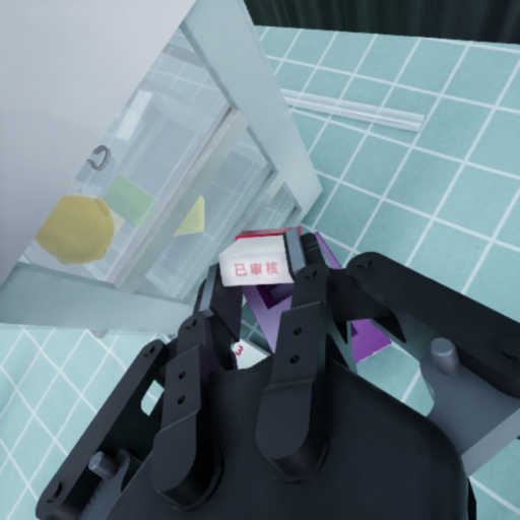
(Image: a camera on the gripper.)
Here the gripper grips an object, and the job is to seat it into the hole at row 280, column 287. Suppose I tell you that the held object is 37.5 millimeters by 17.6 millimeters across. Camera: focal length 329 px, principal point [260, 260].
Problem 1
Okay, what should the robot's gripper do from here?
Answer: Tilt the object's back end 10 degrees left and 28 degrees up in the image, pivoting on its leading end. Twist it 30 degrees counterclockwise, as seen from its back end. Shift the object 6.5 mm right and 22.9 mm down in the image. Then guide it straight in.
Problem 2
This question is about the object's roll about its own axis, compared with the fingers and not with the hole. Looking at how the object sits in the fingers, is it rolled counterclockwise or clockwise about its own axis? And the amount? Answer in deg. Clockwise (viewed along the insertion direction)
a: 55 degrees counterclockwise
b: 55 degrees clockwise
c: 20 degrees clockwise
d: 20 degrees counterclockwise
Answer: c
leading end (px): [272, 242]
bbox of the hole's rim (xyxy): [254, 250, 322, 309]
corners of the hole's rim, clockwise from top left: [254, 283], [305, 250], [322, 276], [268, 309]
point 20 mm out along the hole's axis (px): [277, 273]
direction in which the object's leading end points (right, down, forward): [0.15, -0.23, 0.96]
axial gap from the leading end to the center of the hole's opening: 8.4 mm
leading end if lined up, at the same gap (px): [283, 277]
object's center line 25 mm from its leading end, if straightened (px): [258, 229]
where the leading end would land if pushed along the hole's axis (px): [276, 246]
